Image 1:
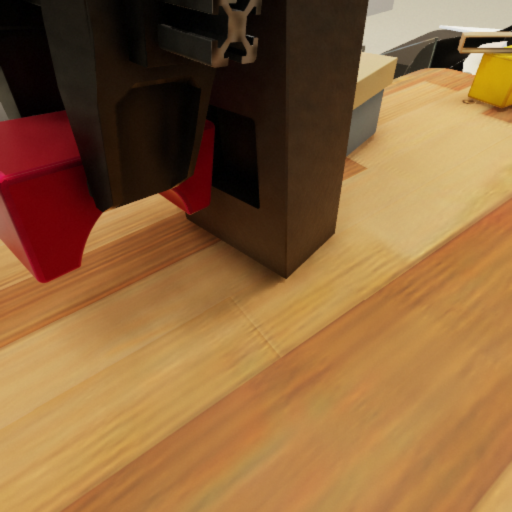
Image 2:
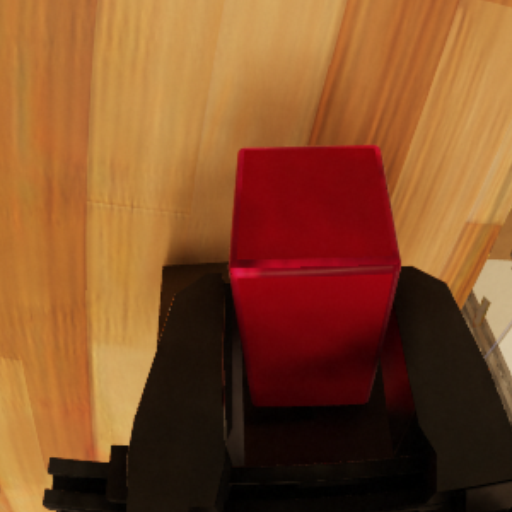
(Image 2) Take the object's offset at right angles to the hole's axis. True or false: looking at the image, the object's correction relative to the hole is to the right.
False
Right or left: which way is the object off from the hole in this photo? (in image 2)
It's off to the right.
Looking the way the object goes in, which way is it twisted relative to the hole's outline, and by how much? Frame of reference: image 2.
Clockwise, 6°
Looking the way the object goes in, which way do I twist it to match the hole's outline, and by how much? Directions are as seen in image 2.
Counterclockwise, 6°
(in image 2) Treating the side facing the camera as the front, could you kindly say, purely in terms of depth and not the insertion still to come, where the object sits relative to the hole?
Behind it
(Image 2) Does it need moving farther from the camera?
No.
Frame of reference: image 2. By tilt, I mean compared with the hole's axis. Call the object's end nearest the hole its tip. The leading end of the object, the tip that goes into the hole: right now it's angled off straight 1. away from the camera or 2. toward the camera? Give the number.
1
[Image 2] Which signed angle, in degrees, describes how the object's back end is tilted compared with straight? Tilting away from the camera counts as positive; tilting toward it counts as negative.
-10°
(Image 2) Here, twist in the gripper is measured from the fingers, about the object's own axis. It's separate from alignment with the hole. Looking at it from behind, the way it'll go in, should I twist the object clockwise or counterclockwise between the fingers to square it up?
counterclockwise
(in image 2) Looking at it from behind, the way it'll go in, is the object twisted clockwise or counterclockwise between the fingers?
clockwise
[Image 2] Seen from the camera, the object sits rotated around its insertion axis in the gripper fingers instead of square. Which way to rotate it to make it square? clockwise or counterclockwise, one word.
counterclockwise
